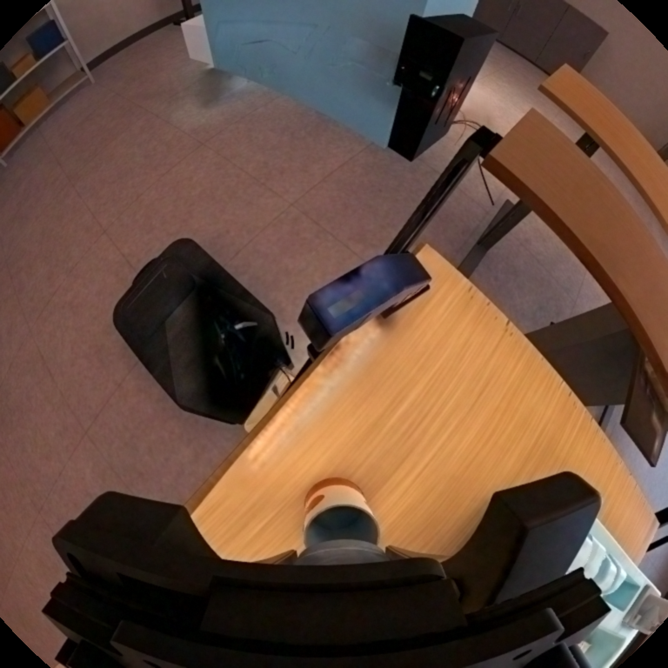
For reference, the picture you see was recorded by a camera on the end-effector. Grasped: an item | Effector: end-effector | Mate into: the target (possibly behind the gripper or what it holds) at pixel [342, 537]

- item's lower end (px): (341, 562)
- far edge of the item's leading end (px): (348, 581)
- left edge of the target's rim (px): (305, 543)
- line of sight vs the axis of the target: 27 degrees
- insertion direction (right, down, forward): [-0.07, 0.20, 0.98]
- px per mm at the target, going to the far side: 1.4
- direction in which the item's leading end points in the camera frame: [-0.02, -0.26, 0.97]
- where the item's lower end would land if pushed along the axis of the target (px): (335, 532)

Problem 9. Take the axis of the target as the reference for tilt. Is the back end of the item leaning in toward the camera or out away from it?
away

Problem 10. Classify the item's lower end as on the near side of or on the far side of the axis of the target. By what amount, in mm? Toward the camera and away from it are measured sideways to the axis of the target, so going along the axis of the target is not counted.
near side, 5 mm

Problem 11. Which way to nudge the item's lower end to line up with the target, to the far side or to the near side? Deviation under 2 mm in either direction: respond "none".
far side

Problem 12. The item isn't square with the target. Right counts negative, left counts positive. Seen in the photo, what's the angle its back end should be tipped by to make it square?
-7°

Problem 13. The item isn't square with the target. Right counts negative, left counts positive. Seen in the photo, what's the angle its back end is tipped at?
7°
